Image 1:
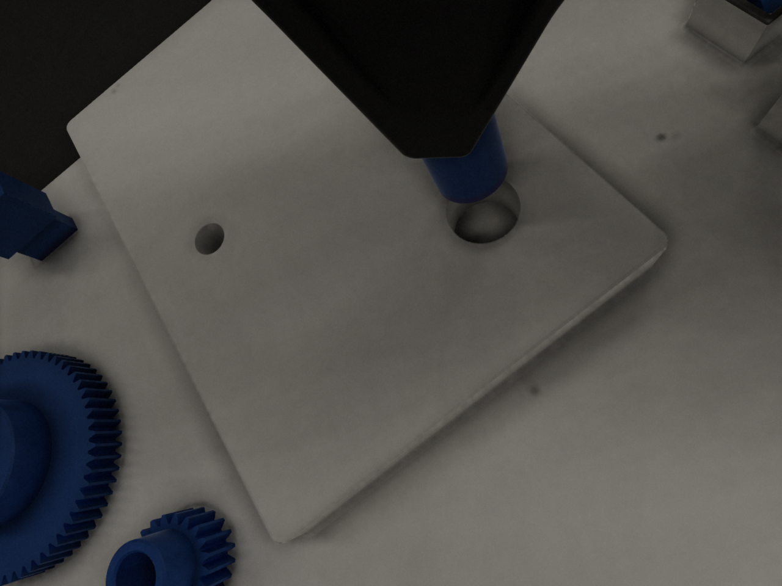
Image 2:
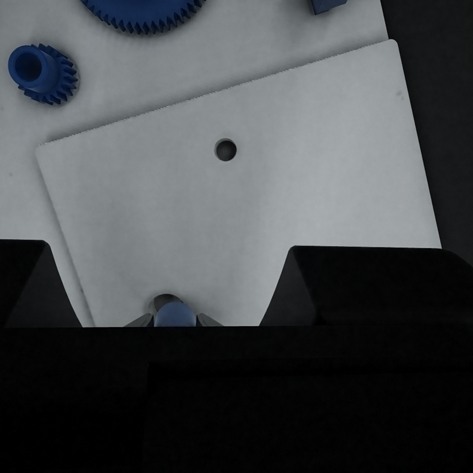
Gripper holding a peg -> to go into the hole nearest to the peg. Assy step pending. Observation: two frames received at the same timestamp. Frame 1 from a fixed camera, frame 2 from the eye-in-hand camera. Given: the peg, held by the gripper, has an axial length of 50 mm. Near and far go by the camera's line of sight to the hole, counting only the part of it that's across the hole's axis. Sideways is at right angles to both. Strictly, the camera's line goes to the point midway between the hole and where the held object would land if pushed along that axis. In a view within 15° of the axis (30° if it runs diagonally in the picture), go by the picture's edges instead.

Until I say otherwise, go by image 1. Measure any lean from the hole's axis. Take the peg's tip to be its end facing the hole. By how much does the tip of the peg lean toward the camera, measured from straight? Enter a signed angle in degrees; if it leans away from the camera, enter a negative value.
7°

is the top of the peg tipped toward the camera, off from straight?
no

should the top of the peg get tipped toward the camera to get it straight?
yes

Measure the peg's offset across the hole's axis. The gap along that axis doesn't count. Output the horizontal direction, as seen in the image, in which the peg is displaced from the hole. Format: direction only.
left

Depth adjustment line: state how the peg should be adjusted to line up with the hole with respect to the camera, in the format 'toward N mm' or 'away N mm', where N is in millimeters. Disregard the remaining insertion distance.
toward 5.0 mm

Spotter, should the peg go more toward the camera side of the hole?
Yes

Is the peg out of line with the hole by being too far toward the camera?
No

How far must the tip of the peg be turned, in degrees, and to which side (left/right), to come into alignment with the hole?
7 degrees, left
